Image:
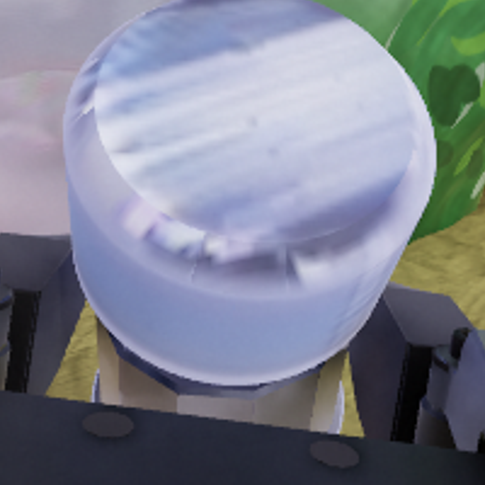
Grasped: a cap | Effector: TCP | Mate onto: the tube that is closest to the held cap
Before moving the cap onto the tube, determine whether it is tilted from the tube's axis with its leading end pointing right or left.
Left

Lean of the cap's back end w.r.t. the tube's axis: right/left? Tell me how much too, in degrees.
Right, 4°

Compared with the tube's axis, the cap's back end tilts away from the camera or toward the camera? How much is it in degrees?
Toward, 13°

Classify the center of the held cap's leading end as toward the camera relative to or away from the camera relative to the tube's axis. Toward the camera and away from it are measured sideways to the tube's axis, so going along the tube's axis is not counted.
Toward

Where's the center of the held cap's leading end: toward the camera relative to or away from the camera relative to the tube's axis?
Toward
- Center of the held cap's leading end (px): (232, 232)
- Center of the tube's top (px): (227, 283)
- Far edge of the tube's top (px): (234, 193)
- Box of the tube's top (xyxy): [97, 193, 354, 398]
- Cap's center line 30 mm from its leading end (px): (254, 122)
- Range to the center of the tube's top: 15.3 cm
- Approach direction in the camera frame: [-0.09, 0.82, 0.57]
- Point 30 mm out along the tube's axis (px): (236, 156)
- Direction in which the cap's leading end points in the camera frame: [-0.15, 0.66, 0.73]
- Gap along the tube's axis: 15 mm
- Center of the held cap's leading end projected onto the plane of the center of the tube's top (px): (228, 293)
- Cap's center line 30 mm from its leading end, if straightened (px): (243, 87)
